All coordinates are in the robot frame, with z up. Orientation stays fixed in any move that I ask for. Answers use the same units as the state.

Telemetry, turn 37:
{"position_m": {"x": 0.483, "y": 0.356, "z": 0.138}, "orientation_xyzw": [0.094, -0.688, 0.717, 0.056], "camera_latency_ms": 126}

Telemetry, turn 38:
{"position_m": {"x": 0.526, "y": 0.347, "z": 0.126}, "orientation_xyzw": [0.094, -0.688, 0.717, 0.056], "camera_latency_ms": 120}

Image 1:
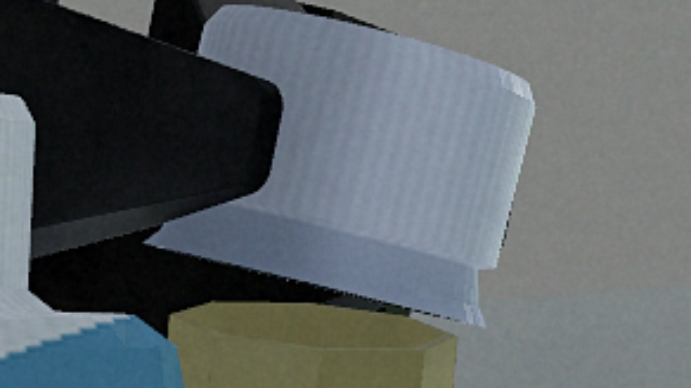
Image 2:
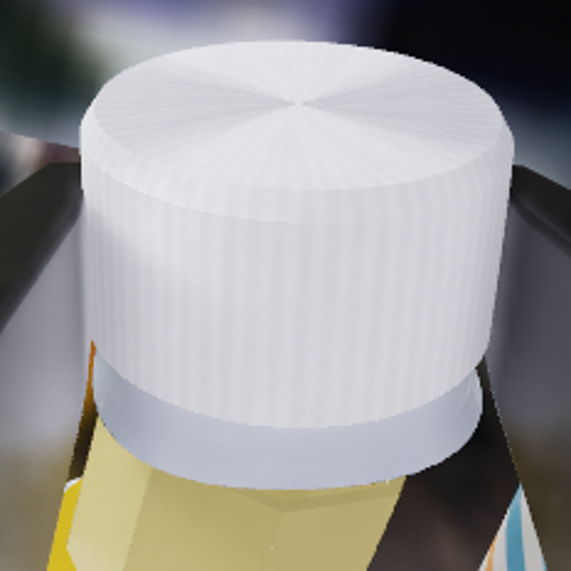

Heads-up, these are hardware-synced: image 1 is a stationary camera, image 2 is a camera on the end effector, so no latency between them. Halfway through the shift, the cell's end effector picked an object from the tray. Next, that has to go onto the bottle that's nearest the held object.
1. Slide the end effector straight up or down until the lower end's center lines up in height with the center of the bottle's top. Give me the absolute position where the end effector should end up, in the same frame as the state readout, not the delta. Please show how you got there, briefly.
Now at {"x": 0.526, "y": 0.347, "z": 0.126}
Move by {"x": 0.000, "y": 0.000, "z": -0.004}
x: 0.526 + 0.000 = 0.526
y: 0.347 + 0.000 = 0.347
z: 0.126 - 0.004 = 0.122
Answer: {"x": 0.526, "y": 0.347, "z": 0.122}

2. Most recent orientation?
[0.094, -0.688, 0.717, 0.056]

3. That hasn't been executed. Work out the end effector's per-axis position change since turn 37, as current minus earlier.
{"x": 0.043, "y": -0.009, "z": -0.012}
